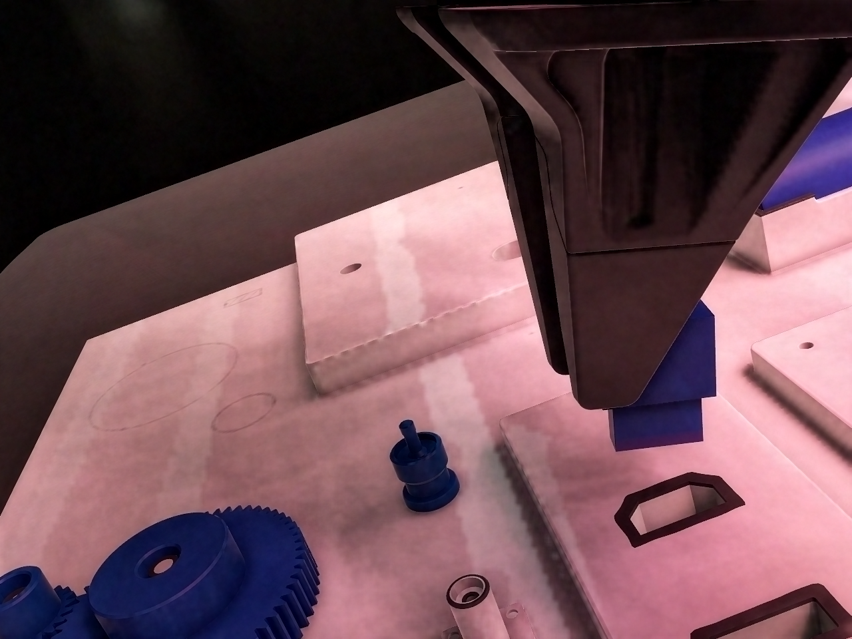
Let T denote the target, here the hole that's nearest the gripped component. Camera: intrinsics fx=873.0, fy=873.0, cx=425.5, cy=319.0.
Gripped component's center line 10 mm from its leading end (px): (652, 391)
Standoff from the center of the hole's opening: 16.0 mm
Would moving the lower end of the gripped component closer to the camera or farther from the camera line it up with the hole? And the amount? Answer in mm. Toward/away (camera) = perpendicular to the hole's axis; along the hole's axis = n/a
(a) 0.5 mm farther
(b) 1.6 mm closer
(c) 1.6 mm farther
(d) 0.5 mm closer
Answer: b
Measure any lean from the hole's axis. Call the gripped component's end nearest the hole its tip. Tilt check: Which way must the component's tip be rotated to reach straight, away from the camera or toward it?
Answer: The tip must be rotated 5° away from the camera.
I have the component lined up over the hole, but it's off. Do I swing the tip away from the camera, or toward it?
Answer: Away from the camera.
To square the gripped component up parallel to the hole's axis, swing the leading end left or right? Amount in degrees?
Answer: 10 deg right
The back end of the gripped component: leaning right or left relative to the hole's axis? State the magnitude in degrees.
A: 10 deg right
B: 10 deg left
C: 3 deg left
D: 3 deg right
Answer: A
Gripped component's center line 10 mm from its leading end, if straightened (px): (643, 394)
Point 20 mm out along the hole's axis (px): (652, 424)
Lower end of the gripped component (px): (654, 436)
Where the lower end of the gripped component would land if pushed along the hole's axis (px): (670, 499)
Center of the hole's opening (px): (673, 504)
